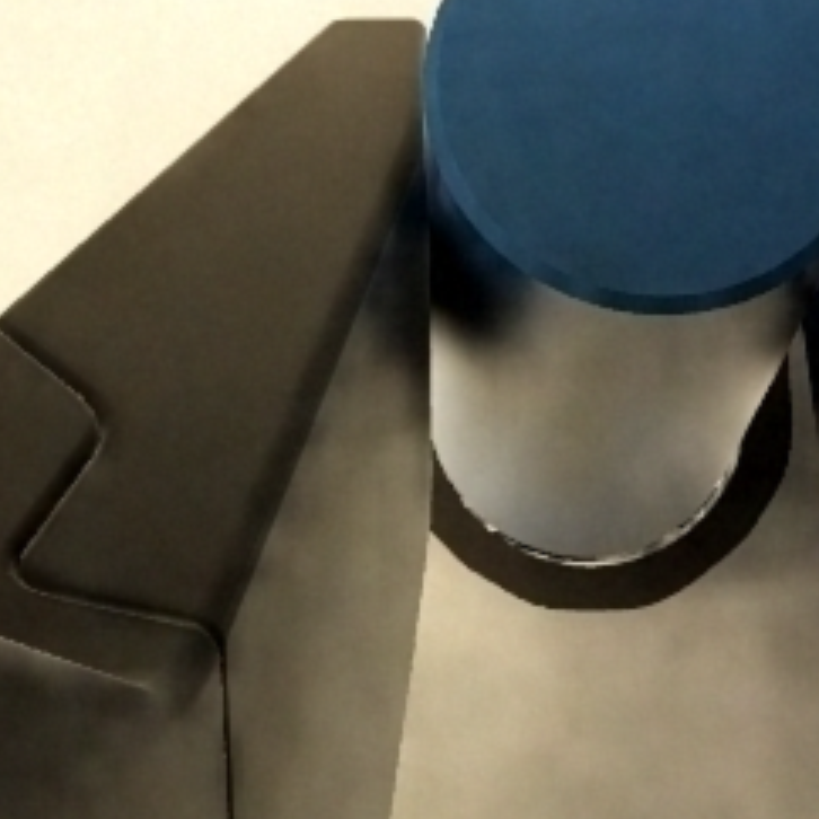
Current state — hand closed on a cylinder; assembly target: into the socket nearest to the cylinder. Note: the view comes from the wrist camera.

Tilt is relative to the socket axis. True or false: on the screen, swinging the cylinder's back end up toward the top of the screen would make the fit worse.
True

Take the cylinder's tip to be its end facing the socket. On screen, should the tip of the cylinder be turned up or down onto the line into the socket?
up

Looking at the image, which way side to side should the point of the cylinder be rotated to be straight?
Right

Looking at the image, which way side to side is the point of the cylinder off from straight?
Left

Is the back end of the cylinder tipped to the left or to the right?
right
